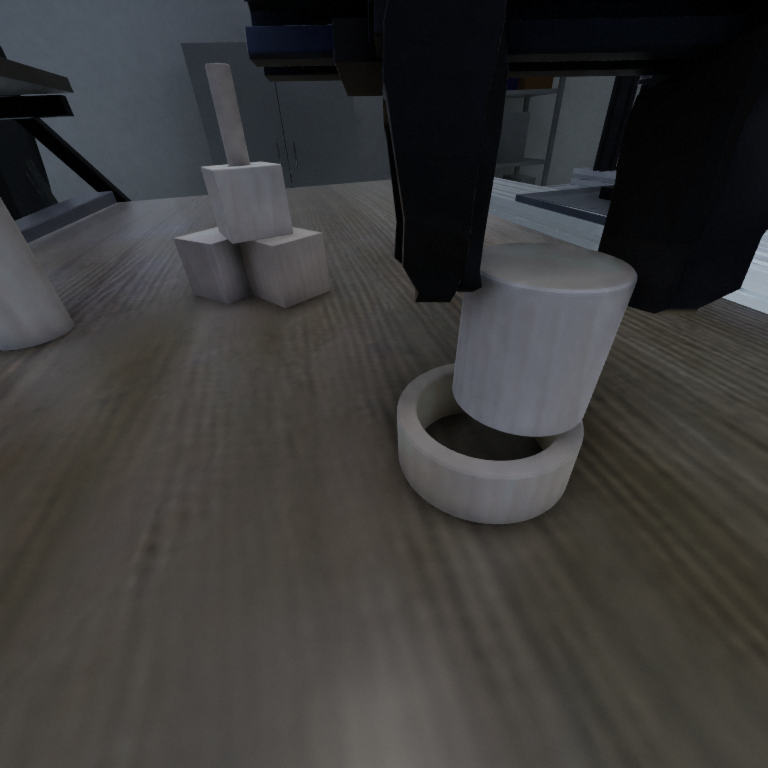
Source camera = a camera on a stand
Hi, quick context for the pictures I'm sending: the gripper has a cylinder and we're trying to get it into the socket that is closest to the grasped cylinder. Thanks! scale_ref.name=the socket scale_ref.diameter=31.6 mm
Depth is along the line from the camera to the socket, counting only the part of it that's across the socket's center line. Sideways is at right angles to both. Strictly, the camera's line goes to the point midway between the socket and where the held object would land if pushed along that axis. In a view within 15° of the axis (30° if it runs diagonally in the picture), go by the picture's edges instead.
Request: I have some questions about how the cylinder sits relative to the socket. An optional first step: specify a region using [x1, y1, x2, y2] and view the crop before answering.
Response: [310, 190, 620, 500]
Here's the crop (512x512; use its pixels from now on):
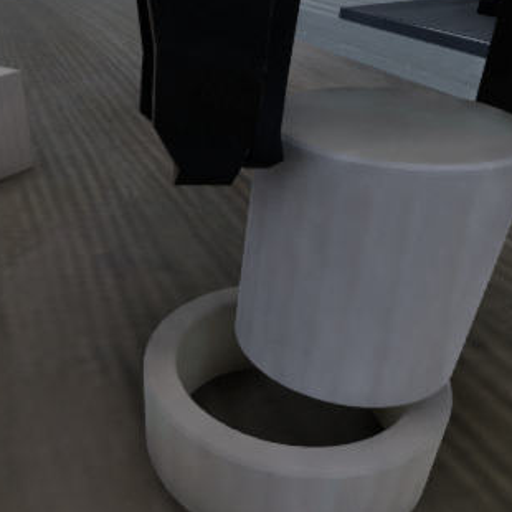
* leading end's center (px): [339, 336]
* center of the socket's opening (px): [290, 359]
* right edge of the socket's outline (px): [416, 381]
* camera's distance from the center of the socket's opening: 8.7 cm
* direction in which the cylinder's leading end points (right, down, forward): [0.01, 0.82, 0.57]
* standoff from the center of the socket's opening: 2.1 mm
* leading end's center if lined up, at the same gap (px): [292, 346]
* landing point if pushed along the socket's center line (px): [337, 349]

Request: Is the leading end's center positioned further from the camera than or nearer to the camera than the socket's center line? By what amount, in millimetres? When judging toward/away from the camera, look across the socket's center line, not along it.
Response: further, 4.1 mm

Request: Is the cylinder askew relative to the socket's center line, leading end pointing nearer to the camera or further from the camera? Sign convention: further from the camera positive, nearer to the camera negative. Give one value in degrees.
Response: -1

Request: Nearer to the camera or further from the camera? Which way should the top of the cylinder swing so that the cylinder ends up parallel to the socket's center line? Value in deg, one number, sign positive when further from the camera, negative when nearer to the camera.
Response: -1

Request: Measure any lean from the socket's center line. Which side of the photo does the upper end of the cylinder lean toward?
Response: The right.

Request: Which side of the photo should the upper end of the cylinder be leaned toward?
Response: The left.

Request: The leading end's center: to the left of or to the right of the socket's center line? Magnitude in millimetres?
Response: right, 5.9 mm

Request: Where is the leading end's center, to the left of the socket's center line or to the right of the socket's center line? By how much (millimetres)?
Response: right, 5.9 mm
